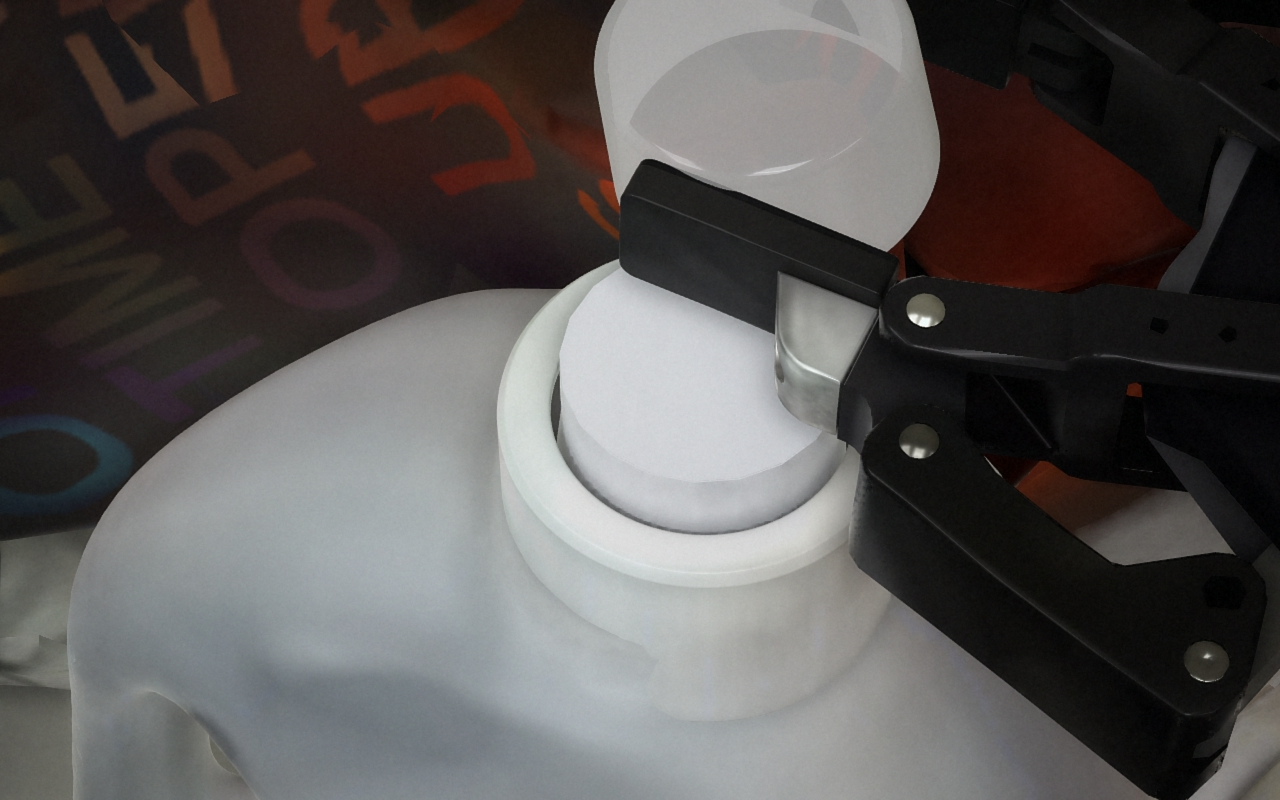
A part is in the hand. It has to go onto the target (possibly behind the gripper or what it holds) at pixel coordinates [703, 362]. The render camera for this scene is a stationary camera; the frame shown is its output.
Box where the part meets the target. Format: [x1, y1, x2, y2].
[360, 0, 1070, 710]
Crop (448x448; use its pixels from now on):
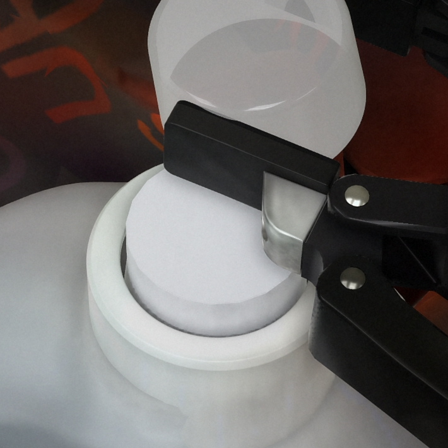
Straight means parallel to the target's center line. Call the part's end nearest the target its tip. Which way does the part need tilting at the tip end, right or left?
Left
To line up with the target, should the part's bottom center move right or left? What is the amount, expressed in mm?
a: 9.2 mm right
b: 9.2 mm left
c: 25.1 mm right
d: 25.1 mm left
b
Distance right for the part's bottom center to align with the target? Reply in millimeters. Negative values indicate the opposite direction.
-9.2
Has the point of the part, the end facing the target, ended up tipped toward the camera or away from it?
Away from it
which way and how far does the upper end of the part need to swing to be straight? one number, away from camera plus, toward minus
+2°
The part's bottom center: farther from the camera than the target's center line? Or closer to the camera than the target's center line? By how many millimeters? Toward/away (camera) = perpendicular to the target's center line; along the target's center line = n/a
Farther, 24.3 mm
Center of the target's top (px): (216, 228)
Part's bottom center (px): (262, 98)
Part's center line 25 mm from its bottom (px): (249, 32)
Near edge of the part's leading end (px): (260, 186)
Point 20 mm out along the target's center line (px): (217, 175)
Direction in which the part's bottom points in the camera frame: [0.13, 0.53, 0.84]
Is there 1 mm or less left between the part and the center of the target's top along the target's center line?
No
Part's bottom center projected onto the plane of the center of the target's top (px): (260, 141)
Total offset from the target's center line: 26.0 mm
